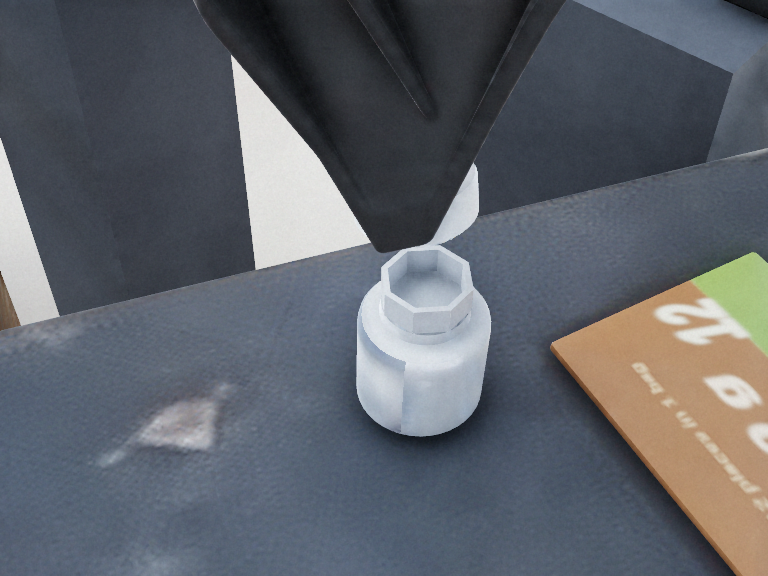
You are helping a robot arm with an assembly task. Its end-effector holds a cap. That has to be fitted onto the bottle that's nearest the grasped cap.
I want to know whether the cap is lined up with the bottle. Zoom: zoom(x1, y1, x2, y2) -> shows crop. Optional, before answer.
zoom(290, 110, 530, 350)
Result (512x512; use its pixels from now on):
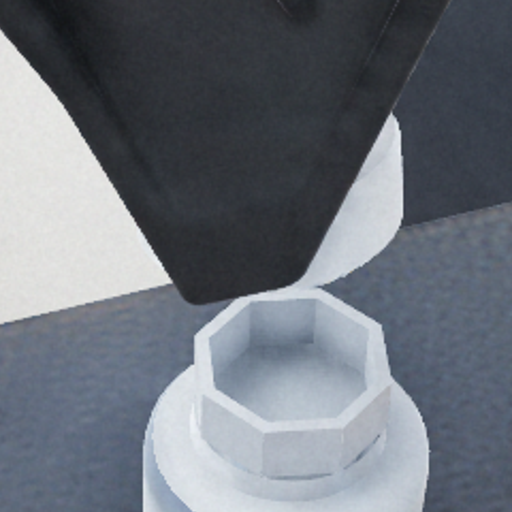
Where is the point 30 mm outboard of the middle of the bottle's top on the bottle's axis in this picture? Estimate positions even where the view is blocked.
(304, 153)
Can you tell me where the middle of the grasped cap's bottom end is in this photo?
(270, 225)
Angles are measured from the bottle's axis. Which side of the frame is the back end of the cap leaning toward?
Left
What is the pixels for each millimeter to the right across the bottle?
9.3
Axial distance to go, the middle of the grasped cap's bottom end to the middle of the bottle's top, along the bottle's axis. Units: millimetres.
19.4 mm
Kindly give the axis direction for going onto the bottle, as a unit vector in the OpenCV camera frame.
[-0.01, 0.67, 0.75]
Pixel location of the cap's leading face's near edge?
(262, 305)
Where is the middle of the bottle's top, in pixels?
(292, 358)
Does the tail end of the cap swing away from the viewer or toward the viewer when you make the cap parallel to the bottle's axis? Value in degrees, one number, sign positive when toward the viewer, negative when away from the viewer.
+10
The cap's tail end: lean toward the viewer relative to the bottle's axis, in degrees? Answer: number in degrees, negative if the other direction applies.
-10
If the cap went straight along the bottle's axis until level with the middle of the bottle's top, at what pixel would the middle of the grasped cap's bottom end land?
(264, 354)
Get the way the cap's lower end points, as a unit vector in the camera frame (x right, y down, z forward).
[0.10, 0.78, 0.61]
